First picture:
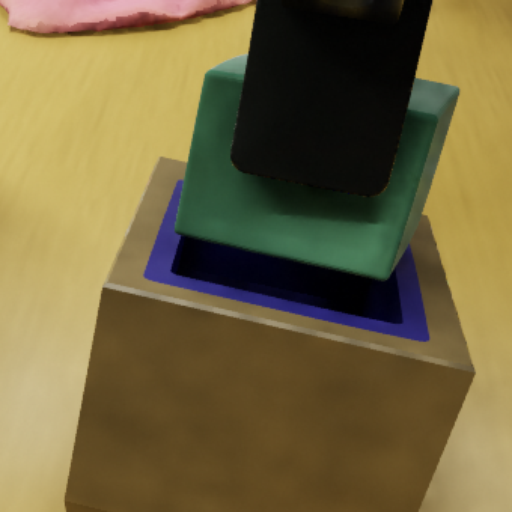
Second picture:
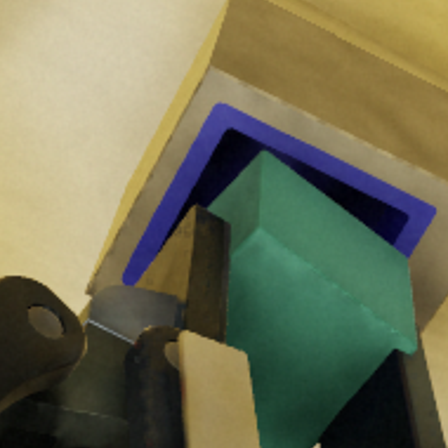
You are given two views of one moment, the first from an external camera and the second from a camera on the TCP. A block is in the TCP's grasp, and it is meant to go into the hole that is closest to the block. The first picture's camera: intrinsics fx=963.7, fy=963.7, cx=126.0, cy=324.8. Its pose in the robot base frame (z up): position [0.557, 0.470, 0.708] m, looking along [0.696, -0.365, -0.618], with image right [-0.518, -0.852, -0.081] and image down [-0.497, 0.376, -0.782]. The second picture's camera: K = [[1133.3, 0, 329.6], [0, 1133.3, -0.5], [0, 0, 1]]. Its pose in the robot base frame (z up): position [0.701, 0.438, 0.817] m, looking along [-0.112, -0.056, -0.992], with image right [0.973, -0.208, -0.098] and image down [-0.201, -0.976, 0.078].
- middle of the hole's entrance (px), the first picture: (289, 250)
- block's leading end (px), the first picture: (301, 232)
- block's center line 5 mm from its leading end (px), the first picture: (308, 204)
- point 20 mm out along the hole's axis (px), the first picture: (321, 134)
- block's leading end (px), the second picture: (278, 265)
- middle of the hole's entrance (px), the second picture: (277, 247)
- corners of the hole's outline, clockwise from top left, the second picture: (227, 125), (415, 217), (322, 359), (142, 277)
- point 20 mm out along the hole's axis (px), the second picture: (268, 315)
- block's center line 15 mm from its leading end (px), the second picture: (278, 316)
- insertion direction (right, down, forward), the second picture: [0.03, -0.36, 0.93]
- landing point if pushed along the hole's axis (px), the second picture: (279, 255)
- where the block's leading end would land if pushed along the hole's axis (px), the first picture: (297, 249)

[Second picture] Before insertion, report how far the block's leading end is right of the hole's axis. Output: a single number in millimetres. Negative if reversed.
+0.6

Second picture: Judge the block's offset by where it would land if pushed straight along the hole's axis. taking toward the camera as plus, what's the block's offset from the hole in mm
-1.6 mm

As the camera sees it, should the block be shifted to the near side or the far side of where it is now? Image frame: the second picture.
the near side

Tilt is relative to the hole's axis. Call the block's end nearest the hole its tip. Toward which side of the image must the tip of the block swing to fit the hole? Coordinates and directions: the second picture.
Right

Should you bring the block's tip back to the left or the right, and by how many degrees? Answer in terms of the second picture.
The right, 4°

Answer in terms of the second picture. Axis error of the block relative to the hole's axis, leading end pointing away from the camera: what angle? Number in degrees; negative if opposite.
+1

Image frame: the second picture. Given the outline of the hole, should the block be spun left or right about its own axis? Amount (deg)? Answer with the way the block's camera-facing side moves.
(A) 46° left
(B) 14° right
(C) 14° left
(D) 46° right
C

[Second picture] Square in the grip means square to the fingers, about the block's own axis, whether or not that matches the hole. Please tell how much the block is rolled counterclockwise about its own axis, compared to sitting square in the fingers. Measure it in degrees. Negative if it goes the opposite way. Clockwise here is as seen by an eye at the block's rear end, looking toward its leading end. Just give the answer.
-8

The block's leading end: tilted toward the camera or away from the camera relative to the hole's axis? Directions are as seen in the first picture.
toward

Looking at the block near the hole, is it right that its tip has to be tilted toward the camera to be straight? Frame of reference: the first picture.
No

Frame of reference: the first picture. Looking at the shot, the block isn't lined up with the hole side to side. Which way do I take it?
Left

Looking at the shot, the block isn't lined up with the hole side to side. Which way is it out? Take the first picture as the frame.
Right
